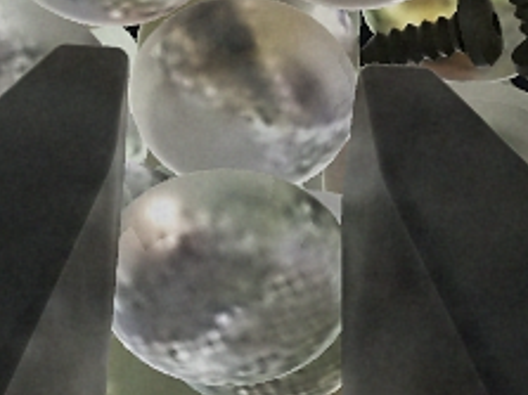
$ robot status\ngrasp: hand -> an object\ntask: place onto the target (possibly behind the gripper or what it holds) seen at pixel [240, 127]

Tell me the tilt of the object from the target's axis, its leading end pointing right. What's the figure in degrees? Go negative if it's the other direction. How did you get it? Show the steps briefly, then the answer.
Leading end at [227, 270]
10 mm back along its center line: [224, 385]
If it were straight, that would be at [214, 386]
The difference has a component of 9.9 px right
At about 17.98 px/mm, that's 9.9 / 17.98 = 0.6 mm
Its tail end leans asin(0.6 / 10) = 3° that way, so its leading end points left
So: -3

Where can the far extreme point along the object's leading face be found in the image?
[216, 367]

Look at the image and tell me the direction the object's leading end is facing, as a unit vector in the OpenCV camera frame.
[-0.01, -0.56, 0.83]

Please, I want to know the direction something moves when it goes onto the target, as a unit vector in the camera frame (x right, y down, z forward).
[0.05, -0.57, 0.82]

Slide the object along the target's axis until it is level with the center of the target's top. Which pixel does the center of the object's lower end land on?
[241, 132]

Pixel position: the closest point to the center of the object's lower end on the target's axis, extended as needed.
[225, 263]
